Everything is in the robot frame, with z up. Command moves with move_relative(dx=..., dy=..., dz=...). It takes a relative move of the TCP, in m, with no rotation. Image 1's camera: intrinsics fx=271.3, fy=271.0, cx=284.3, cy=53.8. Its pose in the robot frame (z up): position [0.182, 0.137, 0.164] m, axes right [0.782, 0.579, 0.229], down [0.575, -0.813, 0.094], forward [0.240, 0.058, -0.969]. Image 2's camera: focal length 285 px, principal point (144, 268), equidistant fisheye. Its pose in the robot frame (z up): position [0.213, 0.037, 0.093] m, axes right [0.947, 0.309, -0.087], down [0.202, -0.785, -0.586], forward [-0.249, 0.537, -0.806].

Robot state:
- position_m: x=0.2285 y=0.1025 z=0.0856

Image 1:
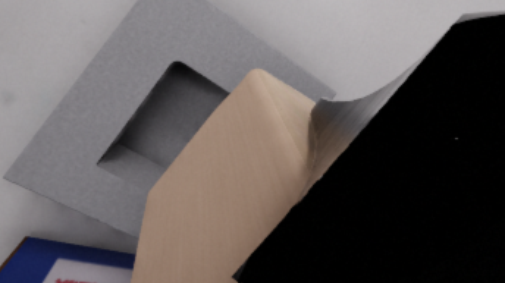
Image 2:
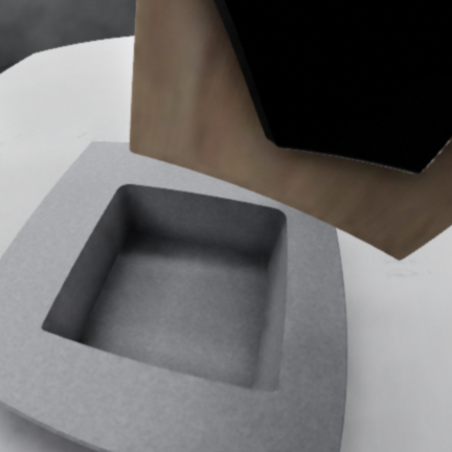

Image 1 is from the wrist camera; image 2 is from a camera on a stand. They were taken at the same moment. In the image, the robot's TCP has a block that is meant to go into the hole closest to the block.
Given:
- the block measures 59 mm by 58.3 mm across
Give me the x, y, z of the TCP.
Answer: x=0.2285 y=0.1025 z=0.0856

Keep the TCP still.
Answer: move_relative(dx=0.0000, dy=0.0000, dz=0.0000)
